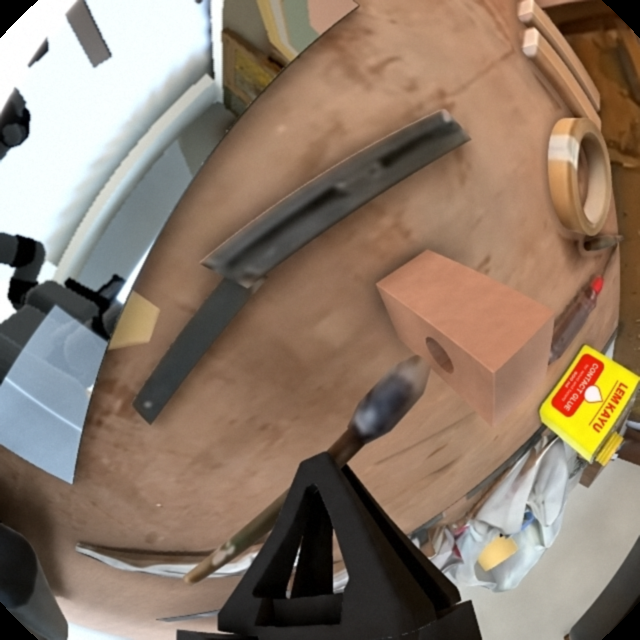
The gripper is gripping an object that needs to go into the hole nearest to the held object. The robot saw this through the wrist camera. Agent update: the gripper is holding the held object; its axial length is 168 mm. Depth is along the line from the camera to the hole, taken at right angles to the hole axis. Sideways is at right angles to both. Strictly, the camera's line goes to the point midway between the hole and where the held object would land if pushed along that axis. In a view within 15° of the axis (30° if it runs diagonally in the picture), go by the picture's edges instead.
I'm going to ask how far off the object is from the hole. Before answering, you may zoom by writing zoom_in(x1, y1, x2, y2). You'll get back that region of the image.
zoom_in(250, 280, 500, 530)
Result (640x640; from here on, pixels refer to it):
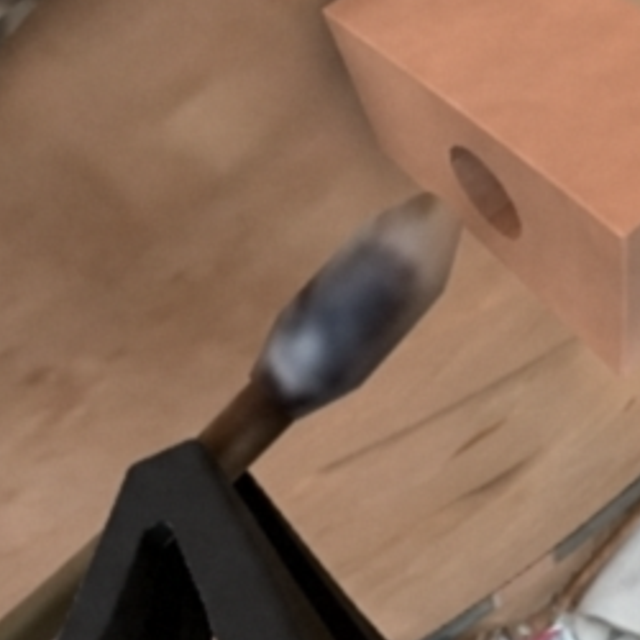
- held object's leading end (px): [443, 208]
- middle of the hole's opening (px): [484, 193]
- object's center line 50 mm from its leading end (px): [235, 438]
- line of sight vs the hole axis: 73 degrees
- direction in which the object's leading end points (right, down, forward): [0.69, -0.72, 0.12]
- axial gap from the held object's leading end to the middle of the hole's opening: 8.1 mm
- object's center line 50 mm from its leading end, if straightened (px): [189, 382]
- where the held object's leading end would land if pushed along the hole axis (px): [480, 180]
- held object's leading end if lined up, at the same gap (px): [448, 221]
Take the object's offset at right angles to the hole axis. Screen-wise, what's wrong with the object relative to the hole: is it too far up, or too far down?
It's too far up on the screen.
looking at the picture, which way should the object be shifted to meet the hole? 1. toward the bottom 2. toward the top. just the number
1
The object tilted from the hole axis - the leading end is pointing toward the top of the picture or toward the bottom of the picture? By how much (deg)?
up, 13 degrees
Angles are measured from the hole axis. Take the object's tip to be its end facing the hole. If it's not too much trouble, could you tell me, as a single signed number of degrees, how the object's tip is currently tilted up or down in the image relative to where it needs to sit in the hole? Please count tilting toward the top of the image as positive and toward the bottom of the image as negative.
+13°
